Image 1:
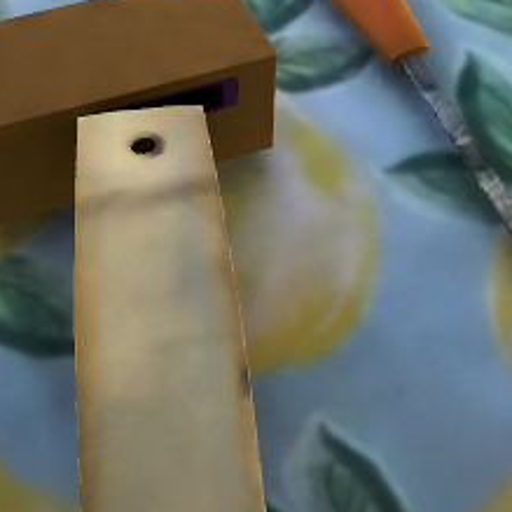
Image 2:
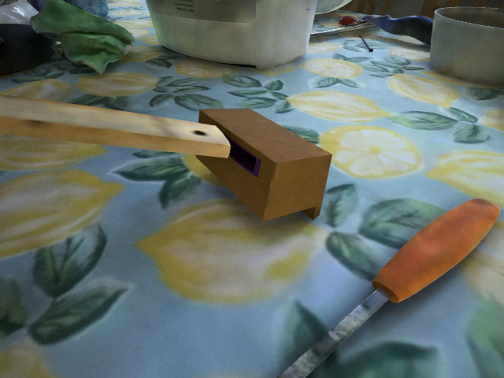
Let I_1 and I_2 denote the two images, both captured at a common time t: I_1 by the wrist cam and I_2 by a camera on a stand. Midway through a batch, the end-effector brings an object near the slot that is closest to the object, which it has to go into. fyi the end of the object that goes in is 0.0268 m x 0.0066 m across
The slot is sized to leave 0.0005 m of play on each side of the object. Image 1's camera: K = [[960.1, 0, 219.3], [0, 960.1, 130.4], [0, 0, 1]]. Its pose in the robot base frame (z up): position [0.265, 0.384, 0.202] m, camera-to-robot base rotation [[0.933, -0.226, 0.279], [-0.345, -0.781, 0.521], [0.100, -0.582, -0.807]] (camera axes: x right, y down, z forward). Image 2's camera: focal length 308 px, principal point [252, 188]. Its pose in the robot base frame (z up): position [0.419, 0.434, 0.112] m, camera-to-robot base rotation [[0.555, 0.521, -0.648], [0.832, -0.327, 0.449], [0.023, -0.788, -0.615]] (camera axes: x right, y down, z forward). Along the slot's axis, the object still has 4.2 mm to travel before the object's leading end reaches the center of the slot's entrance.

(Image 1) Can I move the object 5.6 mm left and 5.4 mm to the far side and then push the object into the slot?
Not yet. That move goes the wrong way. Swing the object's tail end 11° right and 10° to the far side, pivoting on its leading end. Shift the object 5.6 mm right and 5.4 mm to the far side. Then push it straight in.
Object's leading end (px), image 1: [138, 119]
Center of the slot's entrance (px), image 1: [164, 111]
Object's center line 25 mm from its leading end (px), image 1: [146, 197]
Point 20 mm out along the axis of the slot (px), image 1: [195, 174]
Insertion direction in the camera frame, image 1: [-0.36, -0.65, 0.67]
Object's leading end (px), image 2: [224, 141]
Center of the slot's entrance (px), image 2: [238, 153]
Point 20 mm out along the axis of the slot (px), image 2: [199, 158]
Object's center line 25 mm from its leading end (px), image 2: [170, 134]
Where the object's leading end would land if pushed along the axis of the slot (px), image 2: [231, 141]
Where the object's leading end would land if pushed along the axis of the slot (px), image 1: [132, 106]
